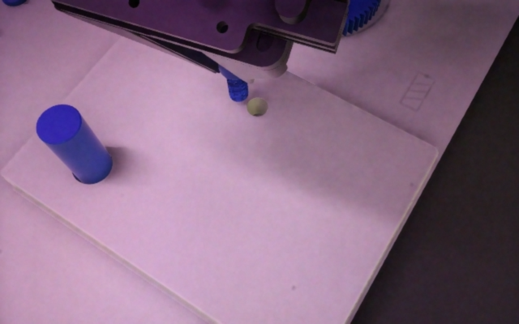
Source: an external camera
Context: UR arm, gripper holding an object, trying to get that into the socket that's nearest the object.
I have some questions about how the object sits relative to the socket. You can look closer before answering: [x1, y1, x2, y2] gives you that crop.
[190, 60, 290, 160]
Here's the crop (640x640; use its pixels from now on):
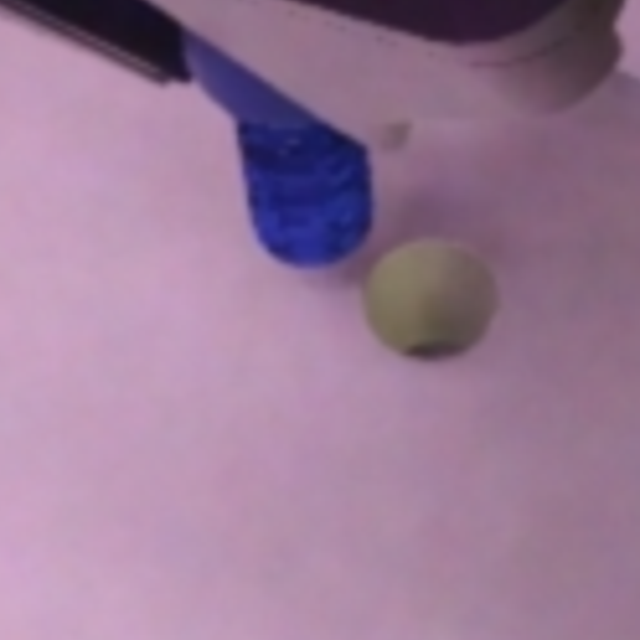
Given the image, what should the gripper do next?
Shift the object 7 mm to the right and 5 mm nearer to the camera. Then guide it straight in.
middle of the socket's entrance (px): (431, 298)
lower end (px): (312, 214)
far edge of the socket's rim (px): (424, 241)
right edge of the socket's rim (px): (497, 292)
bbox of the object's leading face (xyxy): [251, 161, 374, 268]
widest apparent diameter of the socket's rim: 133 px
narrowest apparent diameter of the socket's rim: 115 px
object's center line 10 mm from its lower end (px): (301, 132)
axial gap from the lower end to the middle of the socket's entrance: 4 mm
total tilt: 0°
